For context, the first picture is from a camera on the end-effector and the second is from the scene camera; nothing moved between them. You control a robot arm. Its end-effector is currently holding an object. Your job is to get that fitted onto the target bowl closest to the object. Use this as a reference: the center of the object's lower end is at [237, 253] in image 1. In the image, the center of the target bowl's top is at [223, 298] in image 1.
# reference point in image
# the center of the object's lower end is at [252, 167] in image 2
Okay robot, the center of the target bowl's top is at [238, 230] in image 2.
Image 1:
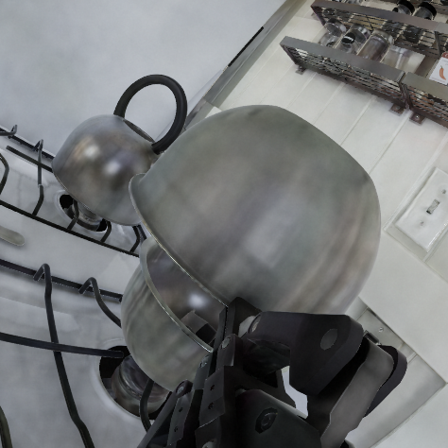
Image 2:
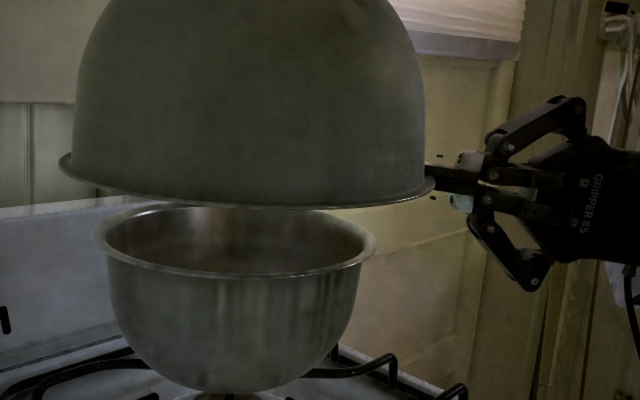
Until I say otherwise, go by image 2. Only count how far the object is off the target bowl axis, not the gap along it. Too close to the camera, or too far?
Too close.

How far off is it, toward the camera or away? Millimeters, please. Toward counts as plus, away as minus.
+19.2 mm

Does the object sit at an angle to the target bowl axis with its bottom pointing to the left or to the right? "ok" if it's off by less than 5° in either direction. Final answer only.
ok

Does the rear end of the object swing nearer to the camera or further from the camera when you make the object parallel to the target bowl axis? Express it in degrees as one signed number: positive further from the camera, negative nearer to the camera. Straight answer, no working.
0

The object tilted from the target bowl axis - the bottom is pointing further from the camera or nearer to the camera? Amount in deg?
0°
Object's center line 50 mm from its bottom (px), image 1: [274, 207]
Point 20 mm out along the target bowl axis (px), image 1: [237, 283]
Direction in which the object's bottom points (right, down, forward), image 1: [-0.61, 0.79, 0.08]
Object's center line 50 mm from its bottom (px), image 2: [257, 82]
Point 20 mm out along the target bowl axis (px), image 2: [239, 199]
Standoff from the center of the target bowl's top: 44.6 mm
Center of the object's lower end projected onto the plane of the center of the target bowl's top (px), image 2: [249, 239]
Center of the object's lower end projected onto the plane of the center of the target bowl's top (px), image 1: [205, 289]

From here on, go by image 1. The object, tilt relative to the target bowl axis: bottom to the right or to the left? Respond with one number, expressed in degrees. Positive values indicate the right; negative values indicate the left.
0
